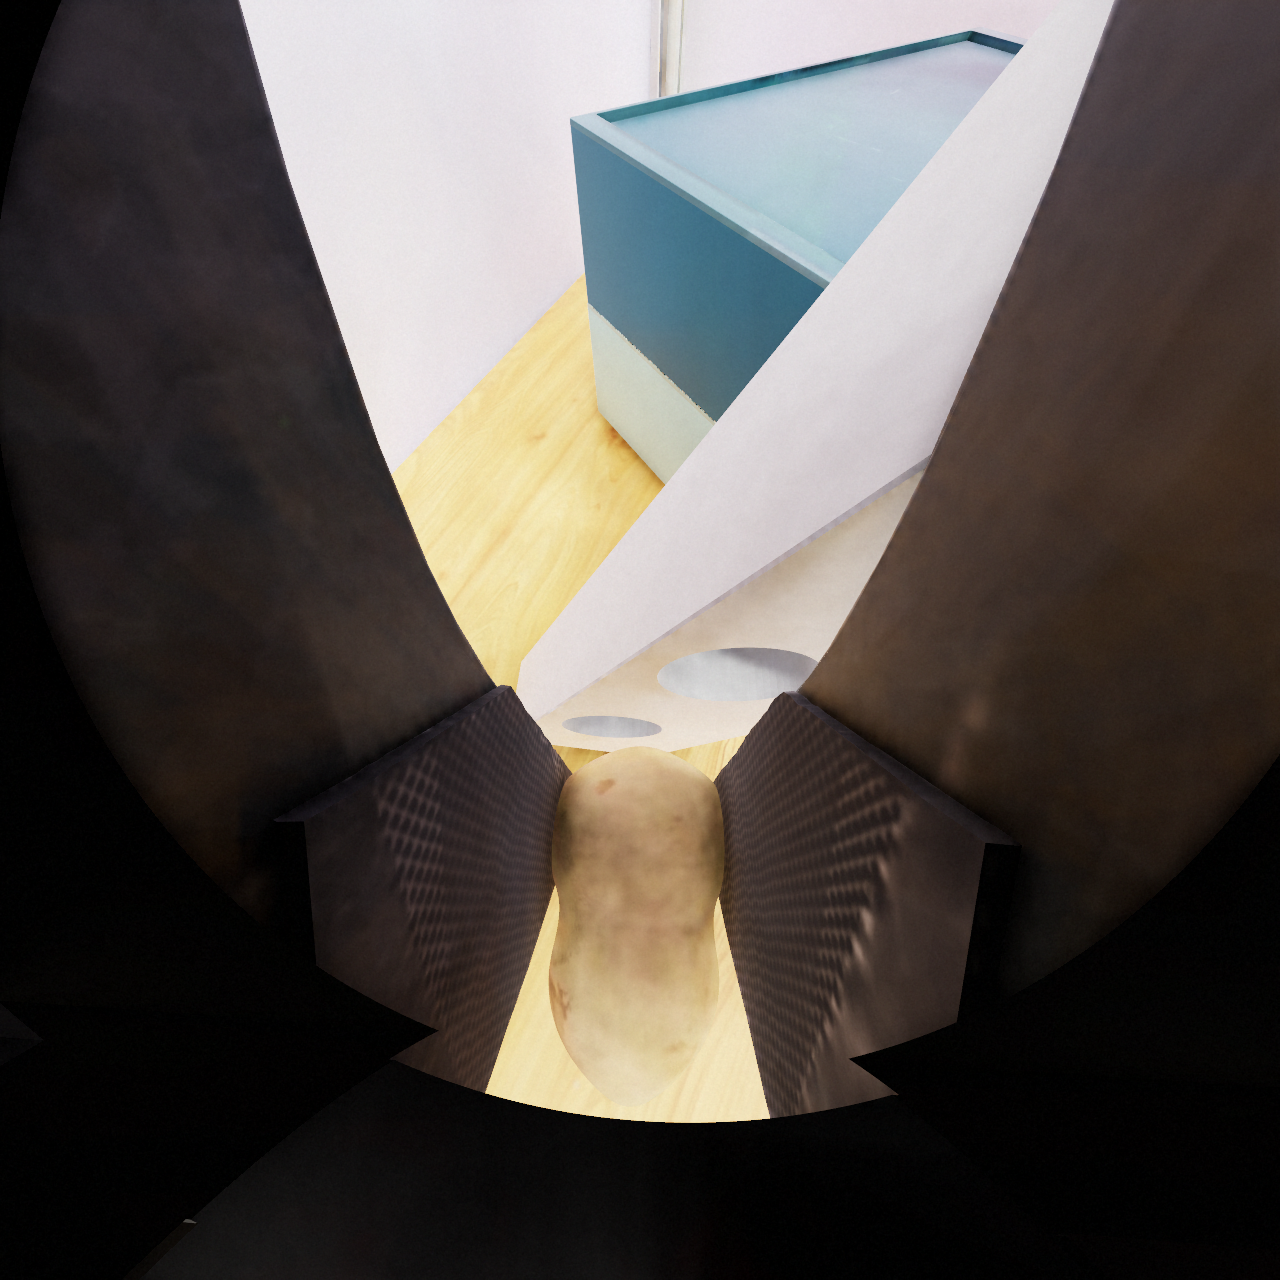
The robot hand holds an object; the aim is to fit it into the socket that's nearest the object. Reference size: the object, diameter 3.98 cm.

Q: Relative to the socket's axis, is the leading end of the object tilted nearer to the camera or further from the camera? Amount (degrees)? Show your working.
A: Leading end at (643, 747)
50 mm back along its center line: (631, 1028)
If it were straight, that would be at (633, 1027)
The difference has a component of 1.1 px nearer to the camera
At about 2.67 px/mm, that's 1.1 / 2.67 = 0.4 mm
Its rear end leans asin(0.4 / 50) = 0° that way
Answer: 0 deg
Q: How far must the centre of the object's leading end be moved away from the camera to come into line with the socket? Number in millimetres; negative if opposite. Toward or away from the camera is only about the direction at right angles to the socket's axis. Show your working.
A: Leading end at (643, 747), socket at (736, 679)
Gap along the axis ≈ 18.4 mm
Pushed straight in, it lands at (645, 673)
Its miss has a component of 6.6 px nearer to the camera
Scale that way ≈ 1.31 px/mm
Offset = 6.6 / 1.31 = 5.0 mm
Answer: 5.0
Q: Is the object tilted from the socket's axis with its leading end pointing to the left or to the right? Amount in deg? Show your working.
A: Leading end at (643, 747)
50 mm back along its center line: (631, 1028)
If it were straight, that would be at (633, 1027)
The difference has a component of 1.3 px to the left
At about 5.48 px/mm, that's 1.3 / 5.48 = 0.2 mm
Its rear end leans asin(0.2 / 50) = 0° that way
Answer: 0 deg
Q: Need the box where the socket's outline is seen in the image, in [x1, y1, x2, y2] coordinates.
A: [657, 647, 822, 701]
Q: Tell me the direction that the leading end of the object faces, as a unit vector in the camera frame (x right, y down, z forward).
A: [0.04, -0.91, 0.42]
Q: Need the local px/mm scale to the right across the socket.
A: 4.0
